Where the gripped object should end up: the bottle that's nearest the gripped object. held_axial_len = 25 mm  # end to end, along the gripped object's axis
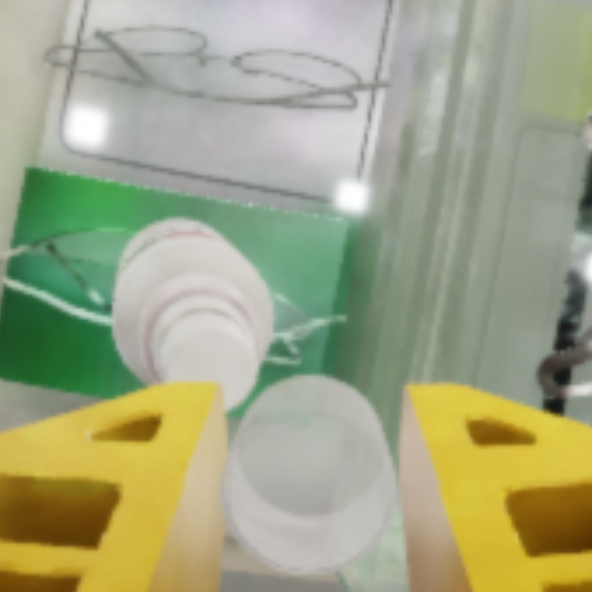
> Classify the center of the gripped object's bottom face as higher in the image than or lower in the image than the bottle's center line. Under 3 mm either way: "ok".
Lower
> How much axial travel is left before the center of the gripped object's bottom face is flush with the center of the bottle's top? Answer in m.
Unclear when looking along the axis: about 0.0140 to 0.0290 m. A look from the side would settle it.
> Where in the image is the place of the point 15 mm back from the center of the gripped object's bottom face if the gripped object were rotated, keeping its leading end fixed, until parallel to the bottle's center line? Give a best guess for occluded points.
(333, 485)
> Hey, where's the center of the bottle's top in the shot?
(210, 371)
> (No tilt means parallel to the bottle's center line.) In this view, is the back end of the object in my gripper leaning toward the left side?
Yes
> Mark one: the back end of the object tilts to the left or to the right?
left
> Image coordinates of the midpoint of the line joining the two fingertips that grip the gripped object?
(307, 424)
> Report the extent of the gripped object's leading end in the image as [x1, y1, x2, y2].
[237, 375, 384, 516]
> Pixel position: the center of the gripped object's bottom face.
(310, 446)
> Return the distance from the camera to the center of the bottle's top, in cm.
14.4 cm
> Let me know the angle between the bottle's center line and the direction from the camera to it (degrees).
12
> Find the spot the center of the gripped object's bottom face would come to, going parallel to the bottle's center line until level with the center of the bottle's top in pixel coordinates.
(282, 397)
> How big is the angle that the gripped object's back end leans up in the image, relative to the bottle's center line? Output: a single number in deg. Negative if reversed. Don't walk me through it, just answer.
5
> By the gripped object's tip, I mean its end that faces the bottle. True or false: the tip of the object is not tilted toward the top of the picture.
True
